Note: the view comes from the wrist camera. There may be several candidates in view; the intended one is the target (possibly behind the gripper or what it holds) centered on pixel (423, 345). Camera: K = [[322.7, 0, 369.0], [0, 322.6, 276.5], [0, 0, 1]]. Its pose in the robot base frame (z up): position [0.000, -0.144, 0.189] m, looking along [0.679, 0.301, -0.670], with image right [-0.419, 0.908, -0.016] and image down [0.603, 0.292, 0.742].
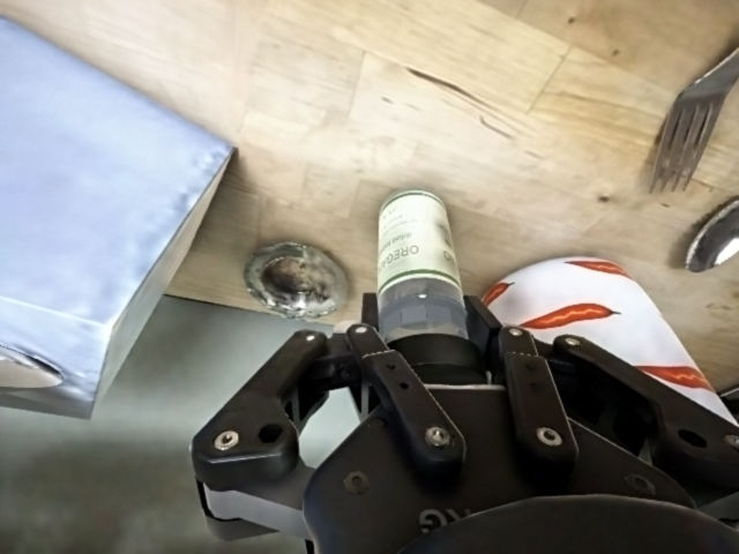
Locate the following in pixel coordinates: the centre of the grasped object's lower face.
(426, 361)
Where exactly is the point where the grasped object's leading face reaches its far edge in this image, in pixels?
(428, 383)
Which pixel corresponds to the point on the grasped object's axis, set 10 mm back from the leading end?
(428, 382)
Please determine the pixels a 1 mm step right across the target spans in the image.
2.0
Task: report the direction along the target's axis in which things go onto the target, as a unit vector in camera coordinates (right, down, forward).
[0.02, -0.74, 0.67]
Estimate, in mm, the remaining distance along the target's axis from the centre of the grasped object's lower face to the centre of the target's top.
11 mm
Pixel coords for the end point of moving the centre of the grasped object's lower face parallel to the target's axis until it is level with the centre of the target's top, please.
(423, 341)
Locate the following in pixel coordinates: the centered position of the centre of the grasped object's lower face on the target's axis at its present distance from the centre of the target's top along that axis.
(425, 365)
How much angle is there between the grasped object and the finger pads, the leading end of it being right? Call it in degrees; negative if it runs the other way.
0
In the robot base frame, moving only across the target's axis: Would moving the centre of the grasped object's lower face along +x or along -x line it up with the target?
+x
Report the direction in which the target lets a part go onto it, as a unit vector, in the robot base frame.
[0.00, 0.00, -1.00]
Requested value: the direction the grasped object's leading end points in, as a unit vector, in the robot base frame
[0.00, -0.02, -1.00]
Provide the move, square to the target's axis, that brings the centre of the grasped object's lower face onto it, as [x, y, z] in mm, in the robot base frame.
[3.0, 1.7, 0.0]
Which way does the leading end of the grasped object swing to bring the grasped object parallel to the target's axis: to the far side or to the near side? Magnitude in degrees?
Far side, 1°
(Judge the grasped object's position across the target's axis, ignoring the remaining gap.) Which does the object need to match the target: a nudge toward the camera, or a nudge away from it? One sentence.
It needs a nudge away from the camera.
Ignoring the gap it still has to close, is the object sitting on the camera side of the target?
Yes
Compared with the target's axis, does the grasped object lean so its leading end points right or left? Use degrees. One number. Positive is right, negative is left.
-1
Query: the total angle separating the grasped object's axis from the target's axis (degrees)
1°
